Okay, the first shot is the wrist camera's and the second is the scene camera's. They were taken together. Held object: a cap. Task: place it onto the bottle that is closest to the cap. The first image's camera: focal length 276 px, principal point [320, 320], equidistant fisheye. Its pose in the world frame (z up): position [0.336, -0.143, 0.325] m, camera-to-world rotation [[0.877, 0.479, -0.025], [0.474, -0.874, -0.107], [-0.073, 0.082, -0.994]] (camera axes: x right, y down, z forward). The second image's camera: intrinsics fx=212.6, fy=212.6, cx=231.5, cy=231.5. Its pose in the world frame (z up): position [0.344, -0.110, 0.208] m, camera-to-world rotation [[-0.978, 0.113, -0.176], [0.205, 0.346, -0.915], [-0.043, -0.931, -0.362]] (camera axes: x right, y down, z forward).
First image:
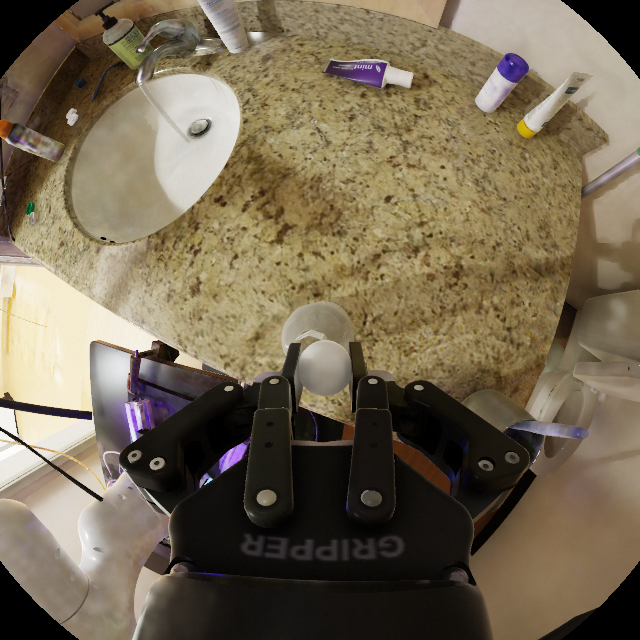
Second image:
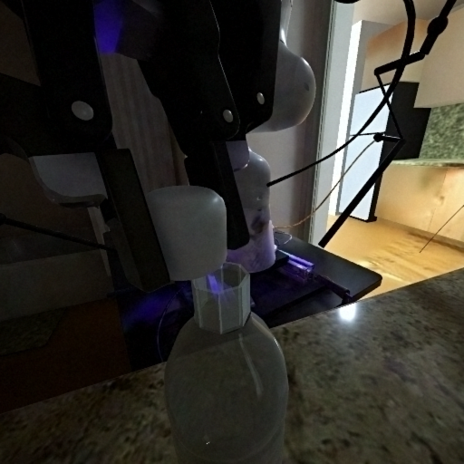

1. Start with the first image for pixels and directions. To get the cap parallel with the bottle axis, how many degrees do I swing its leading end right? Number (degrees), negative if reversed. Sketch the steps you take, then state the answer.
Leading end at [325, 365]
20 mm back along its center line: [324, 369]
If it were straight, that would be at [323, 374]
The difference has a component of 1.1 px right
At about 2.01 px/mm, that's 1.1 / 2.01 = 0.5 mm
Its back end leans asin(0.5 / 20) = 1° that way, so its leading end points left
So: 1
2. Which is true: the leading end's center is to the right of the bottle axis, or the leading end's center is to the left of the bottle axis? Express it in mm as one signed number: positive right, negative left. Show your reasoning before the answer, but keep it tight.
Leading end at [325, 365], bottle at [309, 352]
Gap along the axis ≈ 10.5 mm
Pushed straight on, it lands at [326, 360]
Its miss has a component of 16.6 px right
Scale that way ≈ 1.65 px/mm
Offset = 16.6 / 1.65 = 10.1 mm
So: 10.1
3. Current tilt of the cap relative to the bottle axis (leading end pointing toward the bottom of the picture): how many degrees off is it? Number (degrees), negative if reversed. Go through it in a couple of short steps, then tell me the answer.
Leading end at [325, 365]
20 mm back along its center line: [324, 369]
If it were straight, that would be at [323, 374]
The difference has a component of 4.9 px toward the top of the picture
At about 1.93 px/mm, that's 4.9 / 1.93 = 2.5 mm
Its back end leans asin(2.5 / 20) = 7° that way, so its leading end points toward the bottom of the picture
So: 7
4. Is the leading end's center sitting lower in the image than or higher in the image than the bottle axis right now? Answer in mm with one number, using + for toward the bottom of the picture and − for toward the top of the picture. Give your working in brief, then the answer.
Leading end at [325, 365], bottle at [309, 352]
Gap along the axis ≈ 10.5 mm
Pushed straight on, it lands at [326, 360]
Its miss has a component of 8.5 px toward the bottom of the picture
Scale that way ≈ 1.61 px/mm
Offset = 8.5 / 1.61 = 5.3 mm
So: 5.3
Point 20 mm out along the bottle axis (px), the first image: [305, 359]
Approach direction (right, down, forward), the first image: [0.07, -0.08, 0.99]
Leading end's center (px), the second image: [187, 255]
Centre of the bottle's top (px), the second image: [220, 275]
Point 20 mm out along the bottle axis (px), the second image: [216, 227]
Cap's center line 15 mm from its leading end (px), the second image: [183, 217]
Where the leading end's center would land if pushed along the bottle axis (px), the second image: [190, 279]
